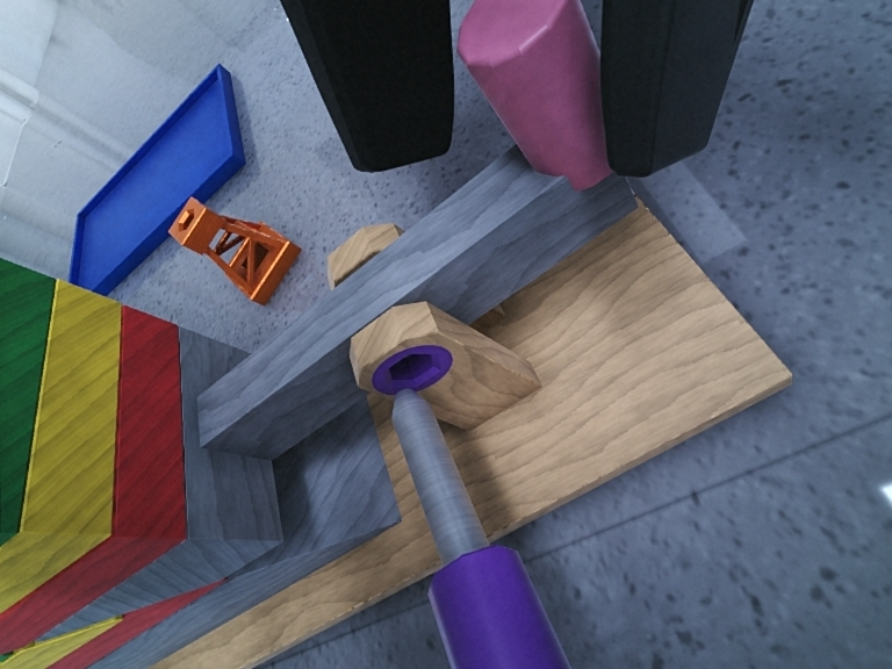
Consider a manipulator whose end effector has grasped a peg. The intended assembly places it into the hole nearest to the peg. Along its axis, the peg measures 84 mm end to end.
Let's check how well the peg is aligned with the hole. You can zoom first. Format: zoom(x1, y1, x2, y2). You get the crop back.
zoom(280, 310, 510, 540)
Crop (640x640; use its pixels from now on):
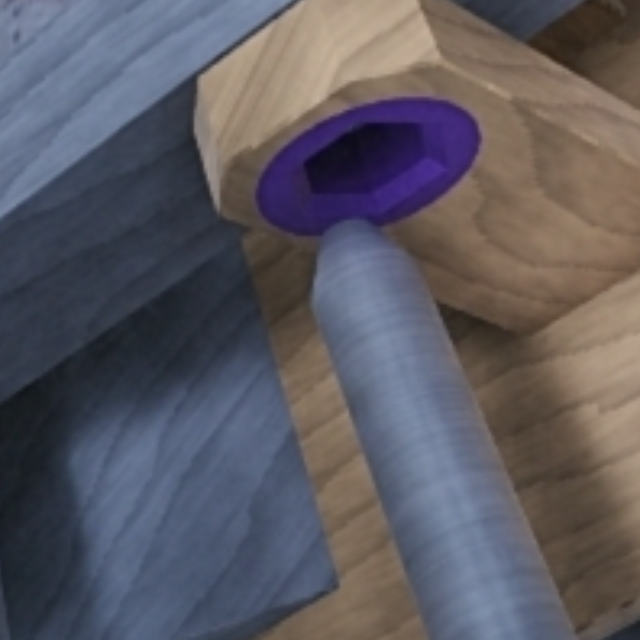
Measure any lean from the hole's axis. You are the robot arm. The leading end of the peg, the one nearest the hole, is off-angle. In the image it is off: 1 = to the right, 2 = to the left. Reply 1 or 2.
2
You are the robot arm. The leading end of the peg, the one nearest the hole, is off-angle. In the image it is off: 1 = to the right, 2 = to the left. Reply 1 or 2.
2
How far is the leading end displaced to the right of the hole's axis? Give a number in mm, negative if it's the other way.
-3
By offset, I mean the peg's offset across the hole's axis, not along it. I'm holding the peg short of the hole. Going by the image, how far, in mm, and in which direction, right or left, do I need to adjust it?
3 mm, right
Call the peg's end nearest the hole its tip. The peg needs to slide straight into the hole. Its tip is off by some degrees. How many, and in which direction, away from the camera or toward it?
9 degrees, away from the camera.
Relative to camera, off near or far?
Far
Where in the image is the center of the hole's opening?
(370, 167)
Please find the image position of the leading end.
(346, 235)
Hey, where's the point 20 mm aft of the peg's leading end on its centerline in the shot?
(436, 470)
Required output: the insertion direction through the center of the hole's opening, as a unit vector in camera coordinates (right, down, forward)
[-0.33, -0.77, 0.55]
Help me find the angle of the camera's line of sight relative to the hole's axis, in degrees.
59 deg
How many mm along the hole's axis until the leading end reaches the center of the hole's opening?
3 mm
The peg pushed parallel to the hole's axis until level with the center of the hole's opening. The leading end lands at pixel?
(333, 197)
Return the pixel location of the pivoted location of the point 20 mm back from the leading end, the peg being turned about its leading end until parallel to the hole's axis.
(433, 492)
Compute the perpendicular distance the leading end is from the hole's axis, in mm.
4 mm
